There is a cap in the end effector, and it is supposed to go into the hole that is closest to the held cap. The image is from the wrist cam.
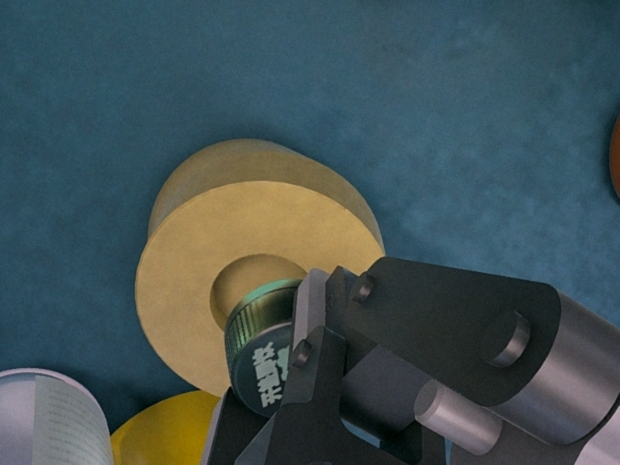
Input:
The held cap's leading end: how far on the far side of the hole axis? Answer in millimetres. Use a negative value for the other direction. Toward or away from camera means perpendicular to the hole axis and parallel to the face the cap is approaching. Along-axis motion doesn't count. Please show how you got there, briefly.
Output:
Leading end at (285, 330), hole at (263, 302)
Gap along the axis ≈ 34.2 mm
Pushed straight in, it lands at (288, 267)
Its miss has a component of 37.0 px toward the camera
Scale that way ≈ 2.97 px/mm
Offset = 37.0 / 2.97 = 12.5 mm
Final answer: -12.5
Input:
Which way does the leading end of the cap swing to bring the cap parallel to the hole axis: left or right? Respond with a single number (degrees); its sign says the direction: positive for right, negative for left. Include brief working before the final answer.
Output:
Leading end at (285, 330)
10 mm back along its center line: (293, 355)
If it were straight, that would be at (284, 353)
The difference has a component of 9.1 px right
At about 4.25 px/mm, that's 9.1 / 4.25 = 2.1 mm
Its rear end leans asin(2.1 / 10) = 12° that way, so its leading end points left
Final answer: 12
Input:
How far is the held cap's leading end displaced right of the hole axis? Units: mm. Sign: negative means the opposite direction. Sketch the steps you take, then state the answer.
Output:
Leading end at (285, 330), hole at (263, 302)
Gap along the axis ≈ 34.2 mm
Pushed straight in, it lands at (288, 267)
Its miss has a component of 21.8 px right
Scale that way ≈ 3.39 px/mm
Offset = 21.8 / 3.39 = 6.4 mm
Final answer: 6.4
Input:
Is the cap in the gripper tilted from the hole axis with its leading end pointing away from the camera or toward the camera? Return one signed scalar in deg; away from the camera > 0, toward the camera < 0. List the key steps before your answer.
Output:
Leading end at (285, 330)
10 mm back along its center line: (293, 355)
If it were straight, that would be at (284, 353)
The difference has a component of 2.2 px away from the camera
At about 3.56 px/mm, that's 2.2 / 3.56 = 0.6 mm
Its rear end leans asin(0.6 / 10) = 3° that way, so its leading end points toward the camera
Final answer: -3
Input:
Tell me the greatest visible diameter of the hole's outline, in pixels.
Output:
109
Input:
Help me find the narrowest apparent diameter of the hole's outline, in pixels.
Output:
94
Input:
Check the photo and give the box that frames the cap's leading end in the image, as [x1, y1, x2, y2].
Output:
[223, 278, 345, 379]
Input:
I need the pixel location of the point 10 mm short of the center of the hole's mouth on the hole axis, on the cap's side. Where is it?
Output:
(262, 320)
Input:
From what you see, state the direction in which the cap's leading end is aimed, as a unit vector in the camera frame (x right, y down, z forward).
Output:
[-0.22, -0.48, 0.85]
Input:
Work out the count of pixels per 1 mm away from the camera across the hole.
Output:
2.9
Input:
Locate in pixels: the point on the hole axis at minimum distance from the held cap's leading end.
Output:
(257, 370)
